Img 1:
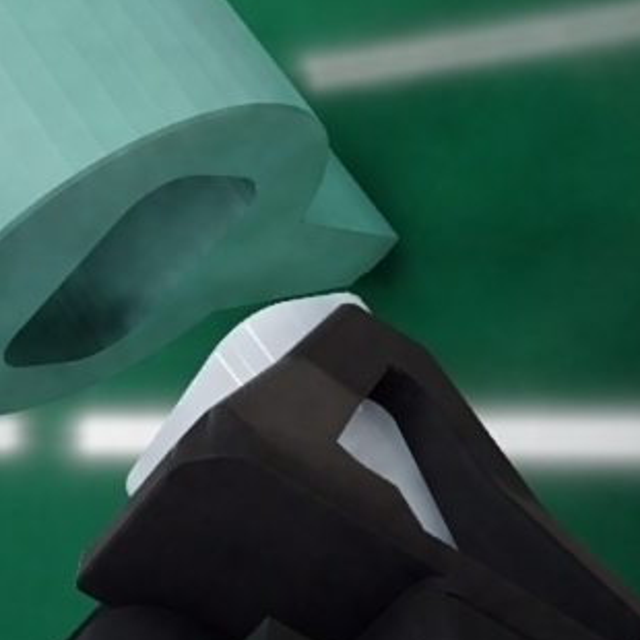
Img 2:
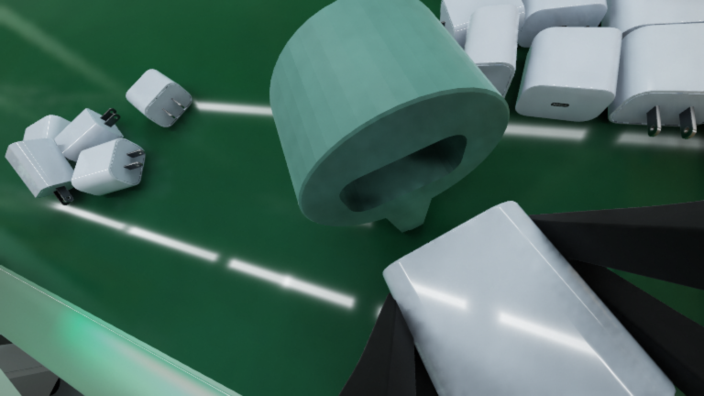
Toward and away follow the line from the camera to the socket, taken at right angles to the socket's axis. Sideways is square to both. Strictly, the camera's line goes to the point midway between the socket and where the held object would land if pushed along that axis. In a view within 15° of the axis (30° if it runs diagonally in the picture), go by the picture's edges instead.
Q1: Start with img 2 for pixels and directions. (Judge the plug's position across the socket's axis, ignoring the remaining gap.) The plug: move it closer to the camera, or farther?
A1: Closer

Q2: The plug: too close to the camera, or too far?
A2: Too far

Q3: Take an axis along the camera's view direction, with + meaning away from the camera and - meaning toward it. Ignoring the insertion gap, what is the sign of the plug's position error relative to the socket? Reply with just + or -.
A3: +

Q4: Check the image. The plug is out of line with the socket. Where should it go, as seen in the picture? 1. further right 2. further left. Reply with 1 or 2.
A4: 2

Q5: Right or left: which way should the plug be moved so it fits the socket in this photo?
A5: left

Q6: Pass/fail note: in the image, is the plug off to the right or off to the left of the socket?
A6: Off to the right

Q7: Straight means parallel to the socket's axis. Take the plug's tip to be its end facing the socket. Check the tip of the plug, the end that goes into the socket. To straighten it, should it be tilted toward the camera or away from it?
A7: Toward the camera

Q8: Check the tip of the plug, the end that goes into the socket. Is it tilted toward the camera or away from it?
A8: Away from it

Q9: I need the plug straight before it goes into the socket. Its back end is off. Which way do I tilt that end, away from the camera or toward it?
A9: Away from the camera.

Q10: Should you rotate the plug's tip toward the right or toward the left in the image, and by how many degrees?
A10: Toward the right, 5°

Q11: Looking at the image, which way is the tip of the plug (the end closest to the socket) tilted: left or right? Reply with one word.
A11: left
